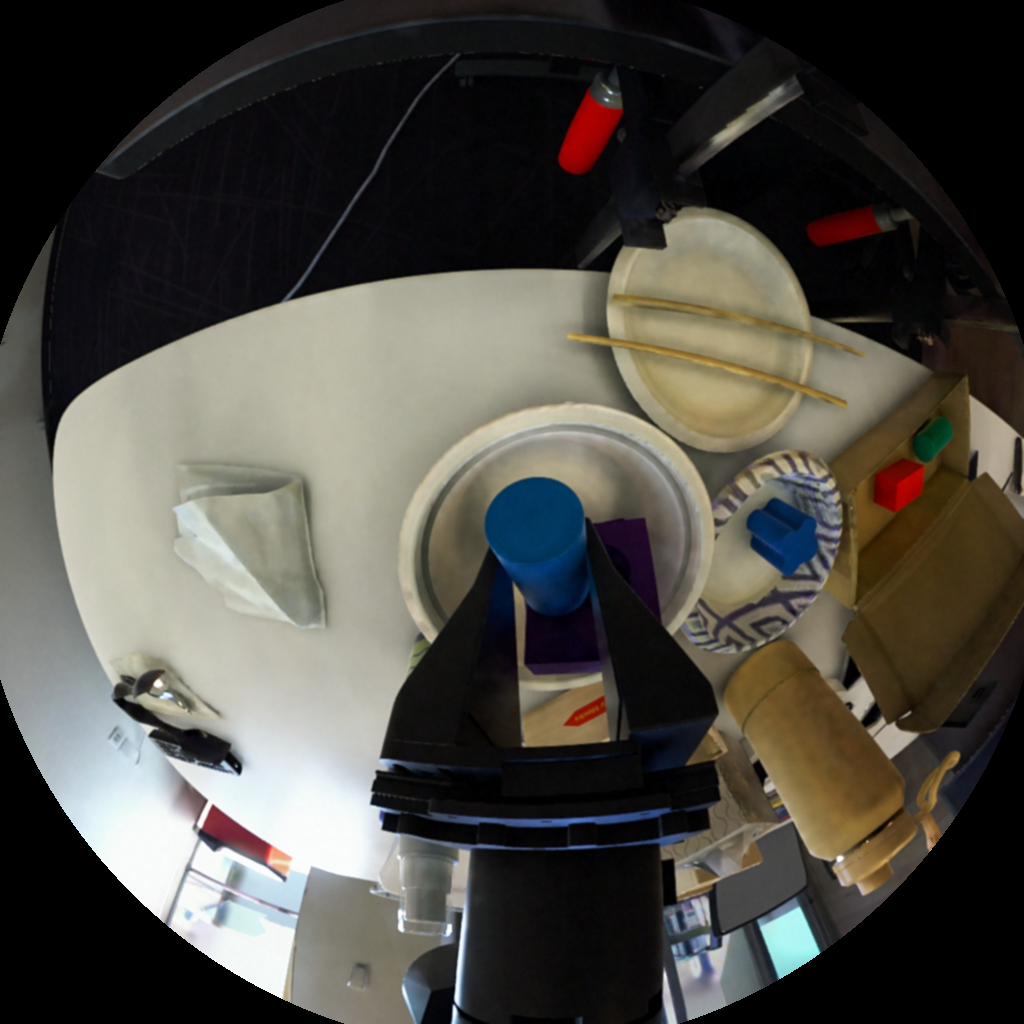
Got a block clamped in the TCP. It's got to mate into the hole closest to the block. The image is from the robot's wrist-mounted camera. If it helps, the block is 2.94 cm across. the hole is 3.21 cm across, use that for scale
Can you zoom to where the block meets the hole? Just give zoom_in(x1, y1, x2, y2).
zoom_in(390, 410, 660, 680)
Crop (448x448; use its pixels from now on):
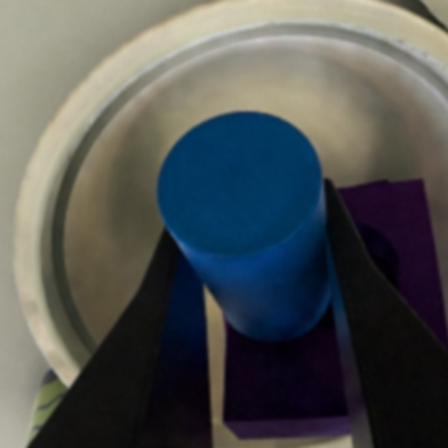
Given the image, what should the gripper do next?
Swing the block's back end 7° farther from the camera, pivoting on its leading end. Move the block 18 mm right and 2 mm farther from the camera. Then guide it straight in.
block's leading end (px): [274, 287]
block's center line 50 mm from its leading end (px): [245, 202]
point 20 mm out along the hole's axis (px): [335, 233]
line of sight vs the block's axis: 20°
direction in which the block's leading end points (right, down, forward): [0.21, 0.49, 0.84]
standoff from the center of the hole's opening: 3 mm
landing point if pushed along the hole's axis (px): [276, 293]
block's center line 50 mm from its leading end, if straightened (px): [234, 175]
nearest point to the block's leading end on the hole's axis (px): [339, 266]
